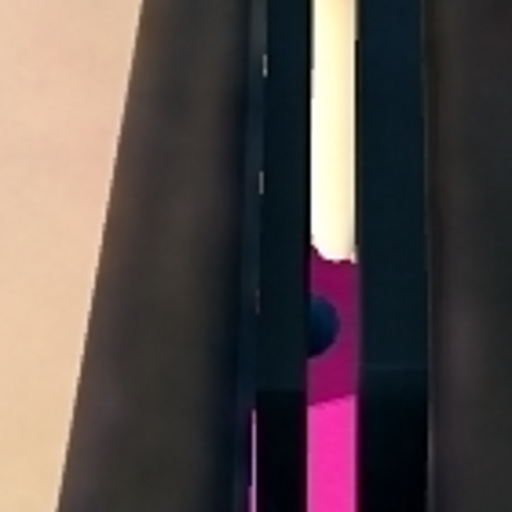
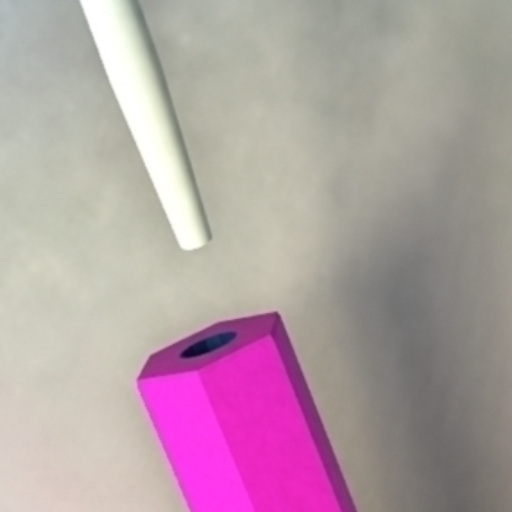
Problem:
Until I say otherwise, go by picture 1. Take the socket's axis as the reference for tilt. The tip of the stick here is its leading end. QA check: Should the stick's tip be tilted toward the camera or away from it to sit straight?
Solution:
The tip should be tilted 15° toward the camera.

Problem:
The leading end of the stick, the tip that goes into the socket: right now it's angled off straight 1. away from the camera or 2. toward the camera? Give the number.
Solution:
1

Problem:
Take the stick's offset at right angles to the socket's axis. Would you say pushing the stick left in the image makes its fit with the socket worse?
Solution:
No

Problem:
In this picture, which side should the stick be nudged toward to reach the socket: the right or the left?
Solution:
It should be nudged toward the left.

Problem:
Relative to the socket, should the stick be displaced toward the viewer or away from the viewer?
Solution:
Toward the viewer

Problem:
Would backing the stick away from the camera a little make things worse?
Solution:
Yes
